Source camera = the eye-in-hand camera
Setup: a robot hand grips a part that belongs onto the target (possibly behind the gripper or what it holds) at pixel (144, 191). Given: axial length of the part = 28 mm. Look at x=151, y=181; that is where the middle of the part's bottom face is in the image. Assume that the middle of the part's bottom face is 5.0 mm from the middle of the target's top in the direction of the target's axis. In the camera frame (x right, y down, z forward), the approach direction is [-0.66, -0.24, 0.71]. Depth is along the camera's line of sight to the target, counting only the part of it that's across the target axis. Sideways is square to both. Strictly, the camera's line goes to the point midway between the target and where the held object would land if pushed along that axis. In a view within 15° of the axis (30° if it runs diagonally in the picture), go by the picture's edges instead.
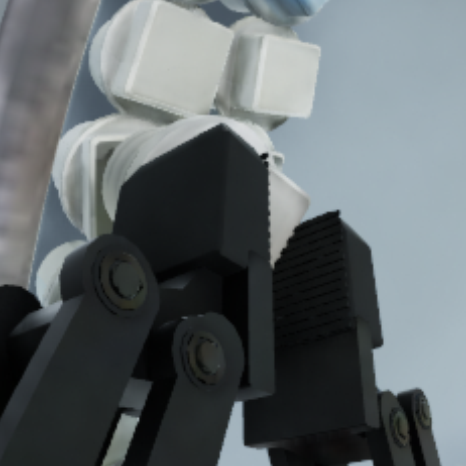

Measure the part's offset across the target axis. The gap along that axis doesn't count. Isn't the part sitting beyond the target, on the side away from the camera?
No
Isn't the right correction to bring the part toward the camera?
No
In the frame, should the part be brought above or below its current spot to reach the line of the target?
Below
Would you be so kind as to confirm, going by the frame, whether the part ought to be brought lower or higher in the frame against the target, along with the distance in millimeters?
Lower, 2.0 mm
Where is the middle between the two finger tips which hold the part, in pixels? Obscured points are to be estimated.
x=256, y=186
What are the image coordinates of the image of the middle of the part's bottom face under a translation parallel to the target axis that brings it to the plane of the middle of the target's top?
x=139, y=176
